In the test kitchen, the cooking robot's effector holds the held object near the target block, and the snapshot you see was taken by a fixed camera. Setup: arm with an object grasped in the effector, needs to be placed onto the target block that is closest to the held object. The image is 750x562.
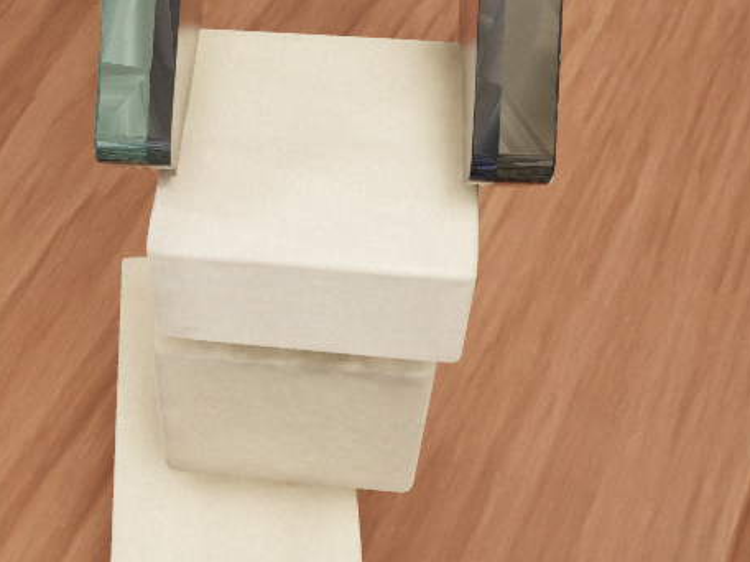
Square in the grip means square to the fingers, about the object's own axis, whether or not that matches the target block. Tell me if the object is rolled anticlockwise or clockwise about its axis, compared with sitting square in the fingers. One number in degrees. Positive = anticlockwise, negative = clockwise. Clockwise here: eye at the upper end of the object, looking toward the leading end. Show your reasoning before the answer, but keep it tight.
Across its leading end, its midline runs from (174, 223) to (464, 245)
Square in the fingers, that would run from (173, 226) to (464, 242)
So it's rolled about 2° clockwise
Answer: -2
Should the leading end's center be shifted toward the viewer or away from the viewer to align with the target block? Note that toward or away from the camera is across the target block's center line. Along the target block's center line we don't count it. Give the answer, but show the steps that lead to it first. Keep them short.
Leading end at (316, 234), target block at (301, 240)
Gap along the axis ≈ 6.0 mm
Pushed straight on, it lands at (315, 267)
Its miss has a component of 26.4 px toward the viewer
Scale that way ≈ 7.54 px/mm
Offset = 26.4 / 7.54 = 3.5 mm
Answer: away
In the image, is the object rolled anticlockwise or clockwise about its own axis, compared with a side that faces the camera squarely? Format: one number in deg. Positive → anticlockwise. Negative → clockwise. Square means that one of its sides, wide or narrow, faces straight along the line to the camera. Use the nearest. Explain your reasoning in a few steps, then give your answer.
Across its leading end, its midline runs from (174, 223) to (464, 245)
Square to the camera, that would run from (173, 229) to (464, 239)
So it's rolled about 3° clockwise
Answer: -3
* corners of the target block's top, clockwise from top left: (184, 126), (442, 140), (437, 373), (147, 349)
